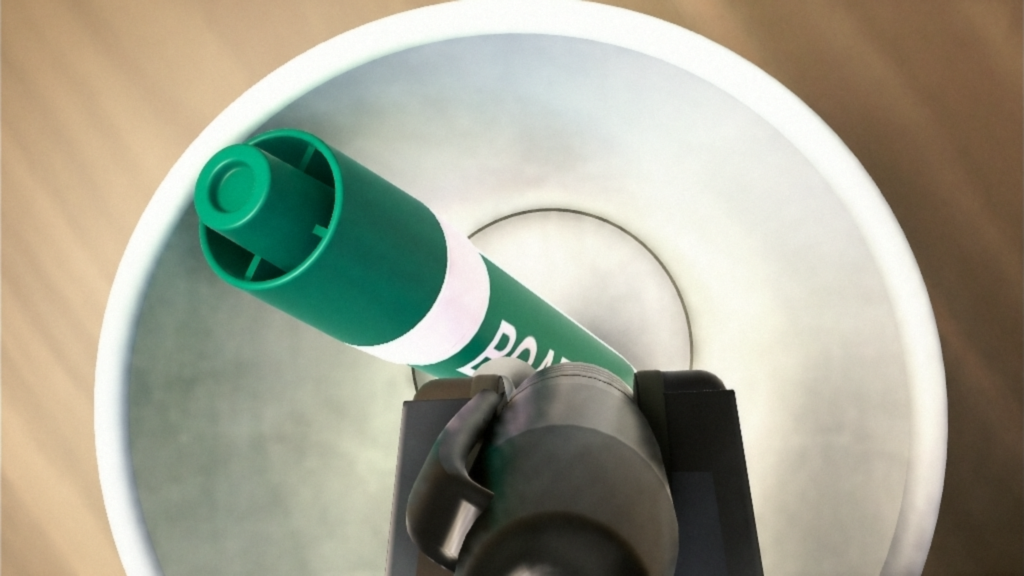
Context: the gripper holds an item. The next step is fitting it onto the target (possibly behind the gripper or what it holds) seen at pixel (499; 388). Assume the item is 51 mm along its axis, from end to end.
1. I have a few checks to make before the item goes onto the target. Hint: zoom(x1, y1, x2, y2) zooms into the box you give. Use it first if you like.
zoom(370, 250, 690, 570)
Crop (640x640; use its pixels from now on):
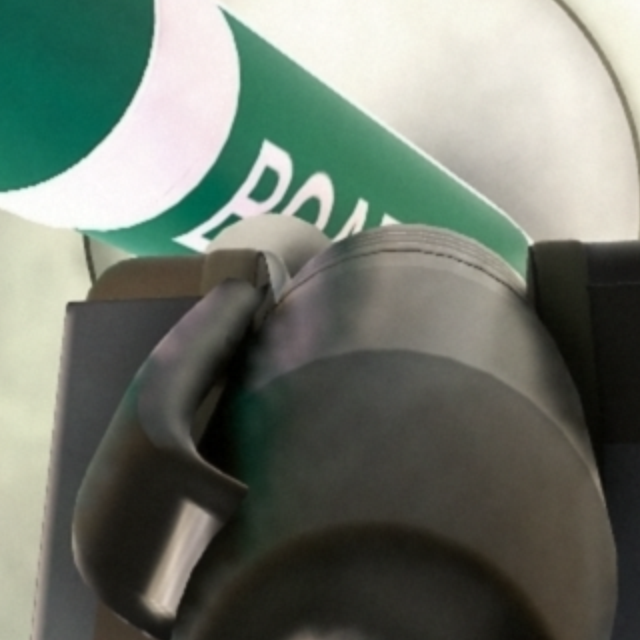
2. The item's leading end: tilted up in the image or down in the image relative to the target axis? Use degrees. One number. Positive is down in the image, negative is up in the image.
2
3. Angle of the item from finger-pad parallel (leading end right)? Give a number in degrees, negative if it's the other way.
0
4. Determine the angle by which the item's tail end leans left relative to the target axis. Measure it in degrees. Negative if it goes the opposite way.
-1
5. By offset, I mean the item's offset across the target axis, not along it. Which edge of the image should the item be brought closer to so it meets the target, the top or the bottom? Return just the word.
top
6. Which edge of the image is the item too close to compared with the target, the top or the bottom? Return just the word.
bottom
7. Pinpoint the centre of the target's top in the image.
(259, 276)
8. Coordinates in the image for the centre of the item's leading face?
(408, 370)
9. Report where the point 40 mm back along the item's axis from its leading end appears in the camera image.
(380, 597)
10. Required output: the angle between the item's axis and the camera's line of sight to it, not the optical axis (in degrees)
7°
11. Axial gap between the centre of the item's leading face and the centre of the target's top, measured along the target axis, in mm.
Hard to tell from nearly end-on: probably 21 to 33 mm. A look from the side would help.
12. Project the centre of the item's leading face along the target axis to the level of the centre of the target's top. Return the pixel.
(420, 300)
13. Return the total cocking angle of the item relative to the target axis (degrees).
2°
